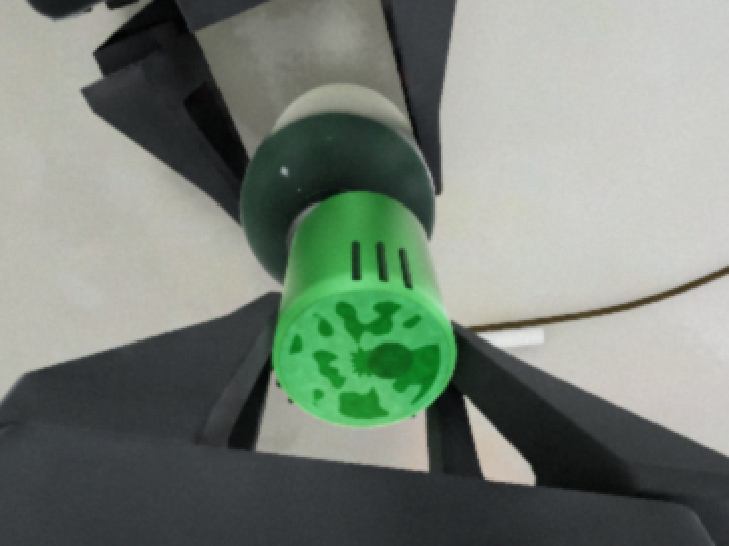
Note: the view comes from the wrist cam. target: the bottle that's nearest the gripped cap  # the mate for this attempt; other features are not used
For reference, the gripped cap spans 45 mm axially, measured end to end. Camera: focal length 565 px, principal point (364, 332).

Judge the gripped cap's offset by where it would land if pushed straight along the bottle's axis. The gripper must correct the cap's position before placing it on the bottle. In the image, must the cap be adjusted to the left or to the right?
To the left
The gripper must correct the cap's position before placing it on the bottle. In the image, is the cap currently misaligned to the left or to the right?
To the right
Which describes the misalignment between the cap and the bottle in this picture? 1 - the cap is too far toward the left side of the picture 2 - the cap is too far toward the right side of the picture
2
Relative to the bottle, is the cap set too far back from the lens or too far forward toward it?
Too far back from the lens, 1.3 mm.
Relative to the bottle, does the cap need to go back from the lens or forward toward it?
Forward toward the lens, 1.3 mm.
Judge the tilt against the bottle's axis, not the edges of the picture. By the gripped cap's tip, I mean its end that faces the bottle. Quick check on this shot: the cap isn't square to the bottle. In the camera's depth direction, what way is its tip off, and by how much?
Toward the camera, 5.0°
